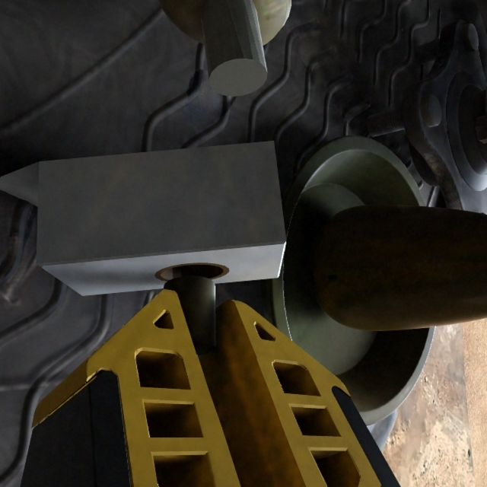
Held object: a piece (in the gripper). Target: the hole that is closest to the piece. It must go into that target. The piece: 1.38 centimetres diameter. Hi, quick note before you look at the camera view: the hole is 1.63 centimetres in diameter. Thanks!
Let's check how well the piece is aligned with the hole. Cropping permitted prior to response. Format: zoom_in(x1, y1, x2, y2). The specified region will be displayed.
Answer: zoom_in(150, 250, 260, 360)
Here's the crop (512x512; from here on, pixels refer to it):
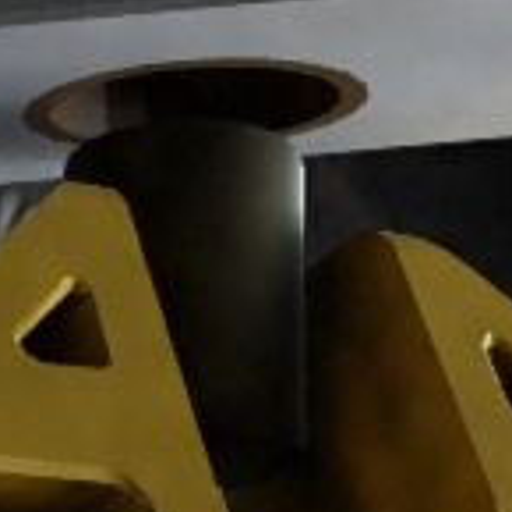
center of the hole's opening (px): (196, 107)
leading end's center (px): (183, 161)
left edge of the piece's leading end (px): (62, 167)
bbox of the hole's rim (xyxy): [50, 66, 341, 144]
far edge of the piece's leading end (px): (185, 204)
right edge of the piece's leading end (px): (303, 156)
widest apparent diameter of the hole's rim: 291 px
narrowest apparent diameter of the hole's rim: 76 px
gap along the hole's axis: 1.8 mm
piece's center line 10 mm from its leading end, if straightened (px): (193, 333)
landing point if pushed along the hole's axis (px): (181, 131)

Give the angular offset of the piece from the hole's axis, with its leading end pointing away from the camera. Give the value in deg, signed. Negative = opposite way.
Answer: 8

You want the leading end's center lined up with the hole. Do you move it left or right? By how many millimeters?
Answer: 1.0 mm right

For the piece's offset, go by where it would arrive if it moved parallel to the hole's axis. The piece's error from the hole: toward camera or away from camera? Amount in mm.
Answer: Away from camera, 5.1 mm.

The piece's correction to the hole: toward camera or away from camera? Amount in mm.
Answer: Toward camera, 5.1 mm.
